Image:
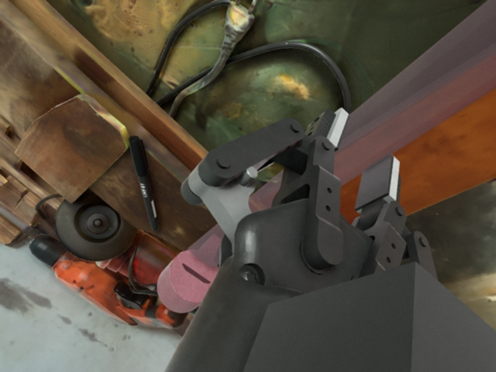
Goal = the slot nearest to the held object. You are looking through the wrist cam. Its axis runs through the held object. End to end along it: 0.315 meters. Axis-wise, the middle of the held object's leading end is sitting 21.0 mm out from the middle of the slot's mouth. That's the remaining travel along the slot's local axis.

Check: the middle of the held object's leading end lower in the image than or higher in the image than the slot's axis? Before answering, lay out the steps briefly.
Leading end at [200, 258], slot at [195, 274]
Gap along the axis ≈ 21.0 mm
Pushed straight in, it lands at [193, 265]
Its miss has a component of 8.7 px toward the top of the picture
Scale that way ≈ 0.86 px/mm
Offset = 8.7 / 0.86 = 10.1 mm
Answer: Higher
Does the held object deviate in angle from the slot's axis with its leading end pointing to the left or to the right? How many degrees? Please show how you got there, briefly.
Leading end at [200, 258]
50 mm back along its center line: [222, 242]
If it were straight, that would be at [220, 240]
The difference has a component of 2.8 px to the right
At about 0.96 px/mm, that's 2.8 / 0.96 = 2.9 mm
Its rear end leans asin(2.9 / 50) = 3° that way, so its leading end points to the left
Answer: Left, 3 degrees
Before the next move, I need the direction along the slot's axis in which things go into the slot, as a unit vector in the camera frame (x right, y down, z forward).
[-0.49, 0.52, 0.70]
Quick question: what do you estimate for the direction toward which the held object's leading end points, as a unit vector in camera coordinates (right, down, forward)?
[-0.54, 0.47, 0.70]
